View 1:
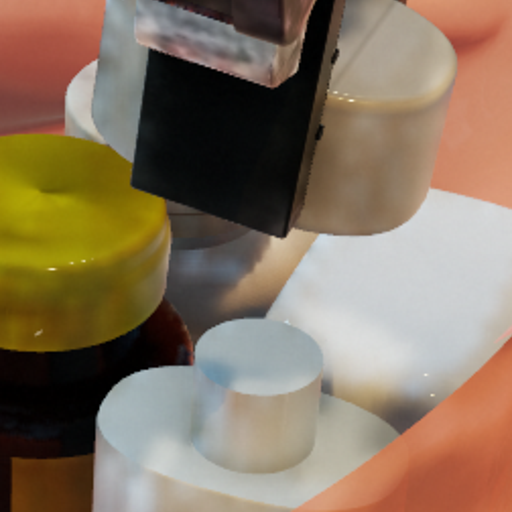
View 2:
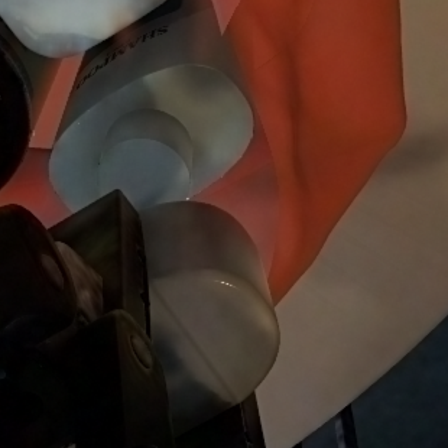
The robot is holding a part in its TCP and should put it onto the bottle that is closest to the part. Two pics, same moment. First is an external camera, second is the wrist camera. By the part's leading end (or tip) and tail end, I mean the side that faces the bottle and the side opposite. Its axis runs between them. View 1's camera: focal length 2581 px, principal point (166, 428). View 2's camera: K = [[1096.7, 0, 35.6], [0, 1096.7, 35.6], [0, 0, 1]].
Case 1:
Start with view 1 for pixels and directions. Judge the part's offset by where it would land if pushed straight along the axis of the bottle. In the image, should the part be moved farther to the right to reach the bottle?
Yes

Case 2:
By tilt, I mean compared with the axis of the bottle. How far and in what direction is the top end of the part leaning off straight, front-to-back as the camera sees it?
5° toward the camera

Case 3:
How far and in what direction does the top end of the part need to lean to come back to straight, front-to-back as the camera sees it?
5° away from the camera

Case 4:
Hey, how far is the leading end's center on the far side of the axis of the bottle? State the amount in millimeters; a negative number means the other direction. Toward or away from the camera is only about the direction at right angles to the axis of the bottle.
-2.4

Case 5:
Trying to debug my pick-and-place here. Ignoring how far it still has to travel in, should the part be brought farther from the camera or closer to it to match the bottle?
Farther

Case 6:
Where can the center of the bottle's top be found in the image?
(259, 356)

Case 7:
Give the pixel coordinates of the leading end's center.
(259, 147)

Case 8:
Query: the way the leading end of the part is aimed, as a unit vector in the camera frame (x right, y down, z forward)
[-0.13, 0.72, 0.69]

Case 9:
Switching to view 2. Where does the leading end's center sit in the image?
(127, 299)

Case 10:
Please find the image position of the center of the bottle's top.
(142, 181)

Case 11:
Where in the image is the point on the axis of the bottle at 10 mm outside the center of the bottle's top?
(138, 206)

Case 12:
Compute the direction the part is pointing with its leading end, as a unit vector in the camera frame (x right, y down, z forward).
[0.05, -0.33, 0.94]

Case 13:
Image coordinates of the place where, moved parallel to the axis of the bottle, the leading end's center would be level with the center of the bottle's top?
(145, 196)

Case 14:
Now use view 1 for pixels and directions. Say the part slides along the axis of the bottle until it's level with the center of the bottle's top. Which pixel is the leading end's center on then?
(242, 364)

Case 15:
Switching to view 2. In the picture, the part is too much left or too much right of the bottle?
Too much right

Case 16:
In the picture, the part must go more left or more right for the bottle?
More left
